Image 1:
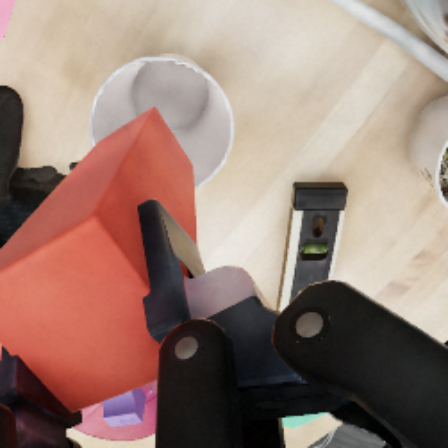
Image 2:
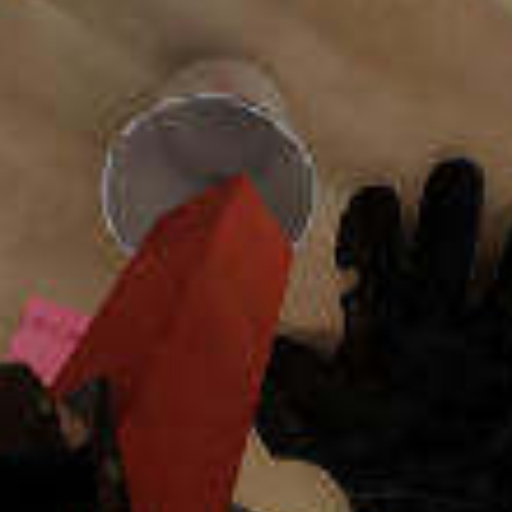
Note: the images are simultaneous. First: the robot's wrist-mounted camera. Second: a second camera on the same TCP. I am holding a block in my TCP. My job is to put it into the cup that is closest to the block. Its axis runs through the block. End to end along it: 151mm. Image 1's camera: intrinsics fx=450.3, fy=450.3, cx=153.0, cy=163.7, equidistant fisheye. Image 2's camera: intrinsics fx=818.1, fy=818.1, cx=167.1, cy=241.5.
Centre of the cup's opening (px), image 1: (159, 130)
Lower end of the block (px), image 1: (145, 154)
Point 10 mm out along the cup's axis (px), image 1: (158, 136)
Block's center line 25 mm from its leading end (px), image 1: (140, 166)
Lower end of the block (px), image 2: (226, 234)
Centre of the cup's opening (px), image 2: (207, 199)
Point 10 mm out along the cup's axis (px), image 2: (205, 211)
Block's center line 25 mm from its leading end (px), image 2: (211, 267)
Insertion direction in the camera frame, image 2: [0.12, -0.47, 0.87]
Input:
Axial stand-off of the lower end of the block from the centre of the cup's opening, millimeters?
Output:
Hard to tell from this far: about 2 to 33 mm. A closer look would settle it.
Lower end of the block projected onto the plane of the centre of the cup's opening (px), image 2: (228, 214)
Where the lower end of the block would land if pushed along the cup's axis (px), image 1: (148, 144)
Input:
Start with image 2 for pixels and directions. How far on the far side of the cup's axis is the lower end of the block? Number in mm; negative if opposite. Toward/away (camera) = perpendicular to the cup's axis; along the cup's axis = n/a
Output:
5
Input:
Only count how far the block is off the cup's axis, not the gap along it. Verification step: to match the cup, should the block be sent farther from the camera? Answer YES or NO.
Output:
NO
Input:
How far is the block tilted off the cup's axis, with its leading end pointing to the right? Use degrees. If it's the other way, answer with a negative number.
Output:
8
